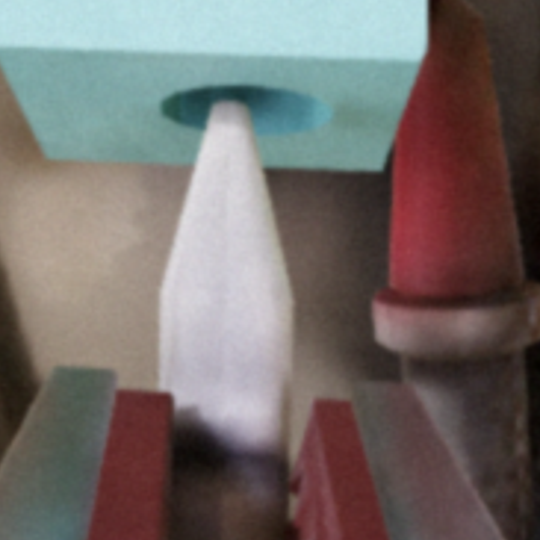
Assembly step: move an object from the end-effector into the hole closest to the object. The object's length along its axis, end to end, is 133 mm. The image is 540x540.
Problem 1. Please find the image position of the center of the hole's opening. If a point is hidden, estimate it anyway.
(246, 111)
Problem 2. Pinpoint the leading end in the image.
(230, 101)
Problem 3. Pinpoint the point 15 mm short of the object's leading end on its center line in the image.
(224, 377)
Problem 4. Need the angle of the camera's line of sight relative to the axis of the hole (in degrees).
73
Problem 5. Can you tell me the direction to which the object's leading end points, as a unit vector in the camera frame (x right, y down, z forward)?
[0.02, -1.00, -0.06]
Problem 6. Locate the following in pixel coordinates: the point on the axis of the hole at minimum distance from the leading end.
(246, 118)
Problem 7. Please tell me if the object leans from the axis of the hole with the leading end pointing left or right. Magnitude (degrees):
1 deg left
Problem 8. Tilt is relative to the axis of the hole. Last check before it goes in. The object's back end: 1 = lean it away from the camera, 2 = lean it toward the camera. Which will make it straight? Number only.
2
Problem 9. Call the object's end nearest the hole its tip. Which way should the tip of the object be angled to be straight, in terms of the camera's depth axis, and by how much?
Away from the camera, 6°
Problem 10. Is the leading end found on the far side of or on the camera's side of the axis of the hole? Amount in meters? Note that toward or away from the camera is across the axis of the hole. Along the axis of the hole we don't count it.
0.003 m to the camera's side
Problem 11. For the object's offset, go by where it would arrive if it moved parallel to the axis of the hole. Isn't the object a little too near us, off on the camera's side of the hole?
Yes
